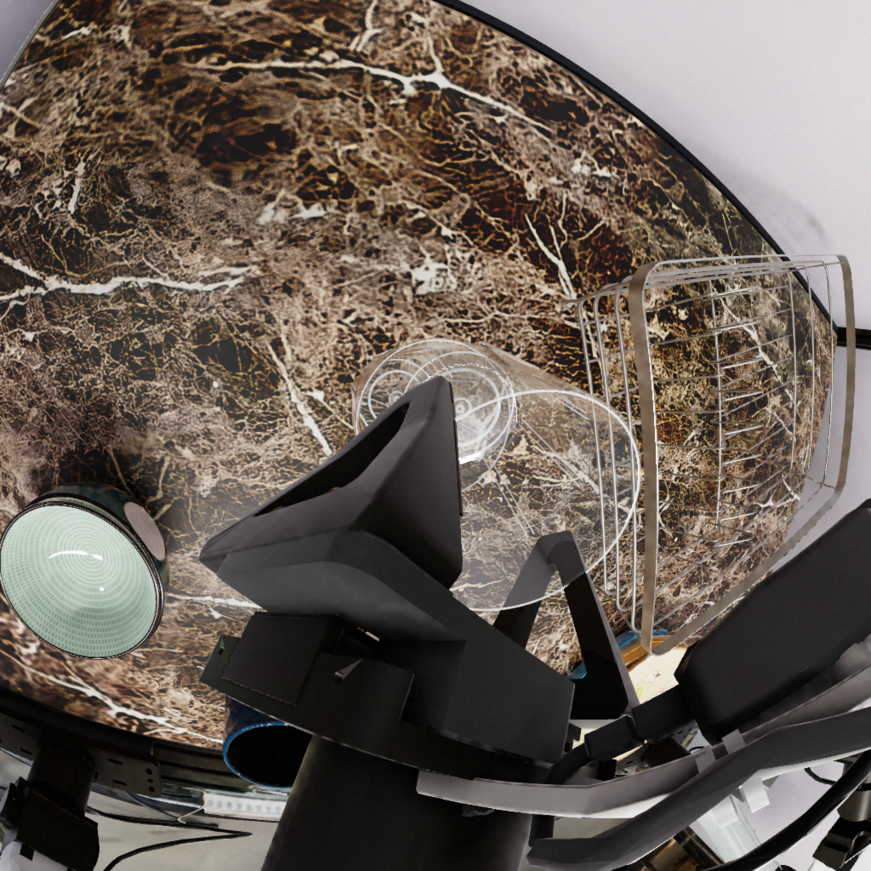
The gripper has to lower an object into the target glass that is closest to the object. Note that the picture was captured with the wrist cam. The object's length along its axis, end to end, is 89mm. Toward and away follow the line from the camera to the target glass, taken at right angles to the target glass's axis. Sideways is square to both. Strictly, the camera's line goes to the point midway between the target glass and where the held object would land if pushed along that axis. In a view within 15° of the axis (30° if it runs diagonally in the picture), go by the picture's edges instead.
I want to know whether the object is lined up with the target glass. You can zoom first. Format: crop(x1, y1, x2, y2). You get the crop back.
crop(270, 190, 710, 630)
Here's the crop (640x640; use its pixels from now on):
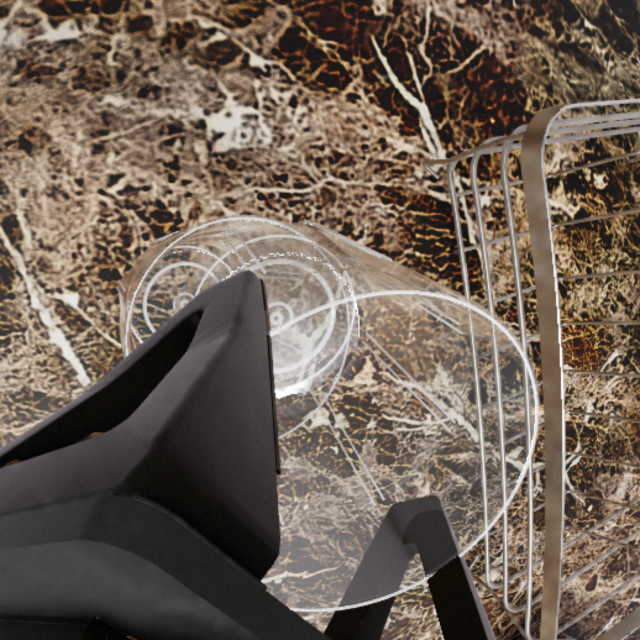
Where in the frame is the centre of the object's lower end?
(275, 316)
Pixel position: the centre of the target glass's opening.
(244, 337)
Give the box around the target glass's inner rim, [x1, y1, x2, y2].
[130, 221, 346, 445]
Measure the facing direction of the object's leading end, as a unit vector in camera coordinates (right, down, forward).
[-0.18, -0.43, 0.88]
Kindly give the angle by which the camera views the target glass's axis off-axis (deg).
21.7
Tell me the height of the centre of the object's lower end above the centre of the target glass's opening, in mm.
13
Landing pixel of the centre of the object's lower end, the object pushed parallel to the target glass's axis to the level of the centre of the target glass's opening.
(261, 310)
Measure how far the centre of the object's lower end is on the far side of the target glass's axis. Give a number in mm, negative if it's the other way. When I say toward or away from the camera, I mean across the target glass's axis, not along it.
1
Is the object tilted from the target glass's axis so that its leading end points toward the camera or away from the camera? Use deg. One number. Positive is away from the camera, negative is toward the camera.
0.9
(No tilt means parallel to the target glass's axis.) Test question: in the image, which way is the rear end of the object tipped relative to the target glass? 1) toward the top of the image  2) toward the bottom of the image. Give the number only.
2
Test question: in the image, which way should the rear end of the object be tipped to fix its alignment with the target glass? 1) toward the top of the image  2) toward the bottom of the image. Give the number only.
1
